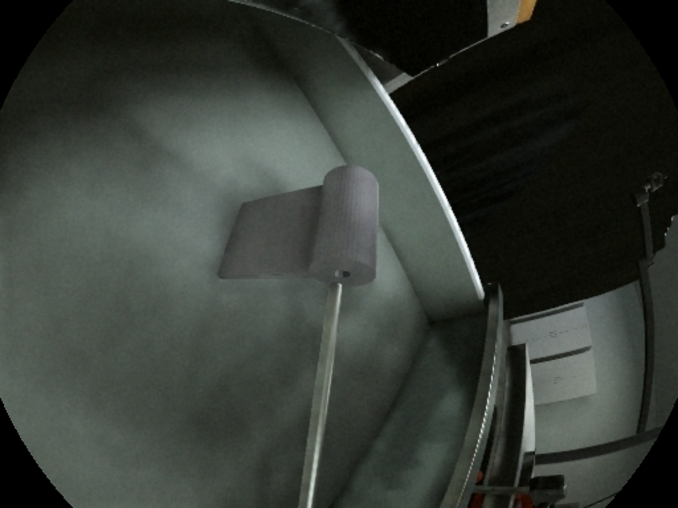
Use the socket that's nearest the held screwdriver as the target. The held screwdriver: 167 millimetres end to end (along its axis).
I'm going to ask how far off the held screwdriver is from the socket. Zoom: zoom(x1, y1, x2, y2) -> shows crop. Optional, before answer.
zoom(280, 230, 420, 370)
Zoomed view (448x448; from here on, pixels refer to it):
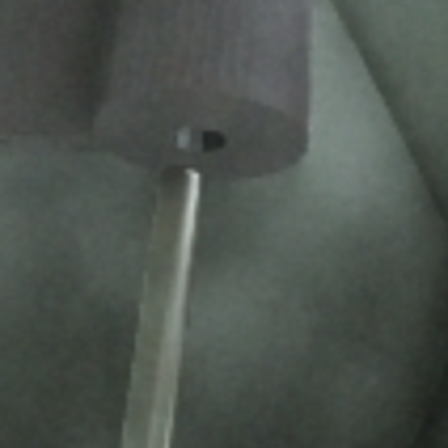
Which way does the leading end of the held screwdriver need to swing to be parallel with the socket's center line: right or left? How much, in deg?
1° left
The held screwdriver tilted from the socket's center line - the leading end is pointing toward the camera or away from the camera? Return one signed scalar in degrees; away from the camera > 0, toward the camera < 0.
0
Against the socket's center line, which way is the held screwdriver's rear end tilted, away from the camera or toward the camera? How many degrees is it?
0°
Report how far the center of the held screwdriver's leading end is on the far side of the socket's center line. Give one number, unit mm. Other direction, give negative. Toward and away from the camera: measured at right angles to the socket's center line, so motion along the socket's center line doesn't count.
1.6
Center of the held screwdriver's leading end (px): (183, 170)
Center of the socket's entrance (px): (199, 140)
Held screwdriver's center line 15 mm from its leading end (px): (164, 314)
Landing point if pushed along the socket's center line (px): (186, 145)
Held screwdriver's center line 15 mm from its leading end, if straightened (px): (168, 314)
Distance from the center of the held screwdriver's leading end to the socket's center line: 2.0 mm
